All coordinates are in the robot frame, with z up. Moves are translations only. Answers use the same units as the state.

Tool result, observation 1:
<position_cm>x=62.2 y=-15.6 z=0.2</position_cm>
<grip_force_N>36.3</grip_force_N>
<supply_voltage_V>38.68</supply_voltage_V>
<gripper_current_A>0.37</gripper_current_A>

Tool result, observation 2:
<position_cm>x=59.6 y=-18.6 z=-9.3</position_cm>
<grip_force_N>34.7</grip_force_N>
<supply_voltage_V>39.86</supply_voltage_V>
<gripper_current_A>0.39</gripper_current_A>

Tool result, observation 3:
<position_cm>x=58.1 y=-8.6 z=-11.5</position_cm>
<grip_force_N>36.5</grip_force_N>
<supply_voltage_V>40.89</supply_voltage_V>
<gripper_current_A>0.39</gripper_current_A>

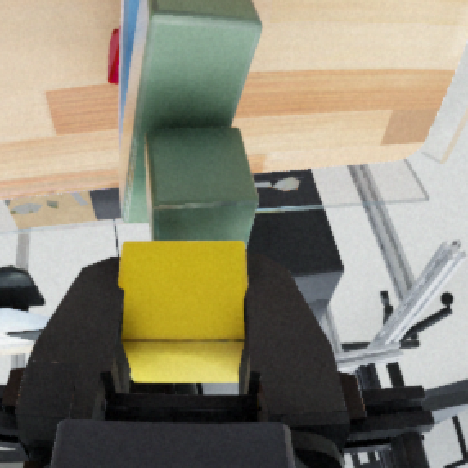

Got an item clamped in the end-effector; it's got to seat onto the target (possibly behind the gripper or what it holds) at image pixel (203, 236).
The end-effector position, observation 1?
x=62.2 y=-15.6 z=0.2

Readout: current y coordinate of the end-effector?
-8.6 cm
